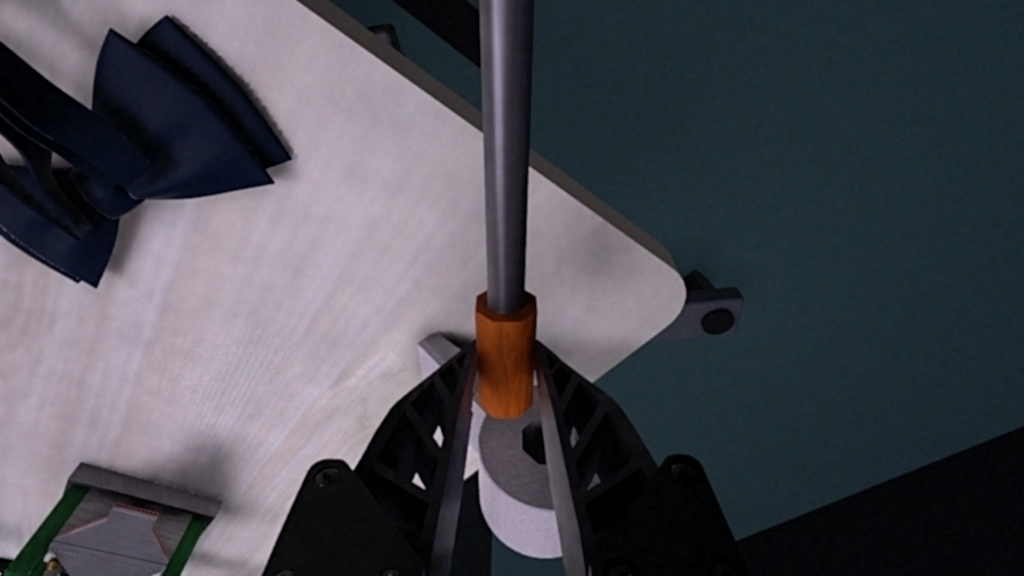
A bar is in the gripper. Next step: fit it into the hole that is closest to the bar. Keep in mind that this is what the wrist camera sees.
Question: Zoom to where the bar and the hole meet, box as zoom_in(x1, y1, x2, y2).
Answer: zoom_in(300, 246, 630, 576)
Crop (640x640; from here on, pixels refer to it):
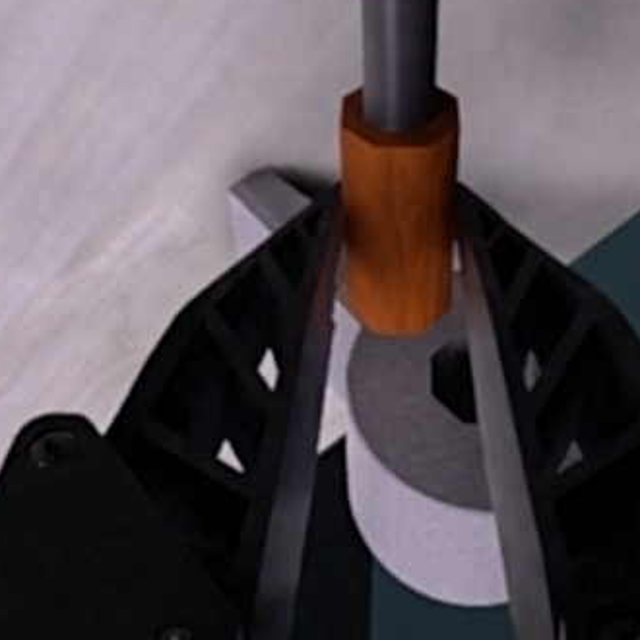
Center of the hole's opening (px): (481, 375)
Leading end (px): (399, 294)
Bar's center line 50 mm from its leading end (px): (400, 43)
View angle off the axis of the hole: 33°
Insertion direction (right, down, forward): [-0.02, 0.77, 0.63]
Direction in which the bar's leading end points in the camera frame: [-0.01, 0.82, 0.58]
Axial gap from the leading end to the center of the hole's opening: 27.3 mm
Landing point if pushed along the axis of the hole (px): (397, 384)
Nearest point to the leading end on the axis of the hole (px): (493, 285)
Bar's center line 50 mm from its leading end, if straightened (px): (405, 58)
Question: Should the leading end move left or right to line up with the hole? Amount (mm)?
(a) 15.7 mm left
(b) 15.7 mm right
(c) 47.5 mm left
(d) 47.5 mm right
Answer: b
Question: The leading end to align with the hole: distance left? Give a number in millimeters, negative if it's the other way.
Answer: -15.7
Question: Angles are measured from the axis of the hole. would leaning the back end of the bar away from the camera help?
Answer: no
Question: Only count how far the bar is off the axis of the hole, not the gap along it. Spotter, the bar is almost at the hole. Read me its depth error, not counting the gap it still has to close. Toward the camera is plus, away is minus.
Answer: +3.6 mm
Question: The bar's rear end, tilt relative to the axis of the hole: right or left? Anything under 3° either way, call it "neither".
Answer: neither
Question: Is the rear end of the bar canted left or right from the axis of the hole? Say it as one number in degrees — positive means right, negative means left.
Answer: -1
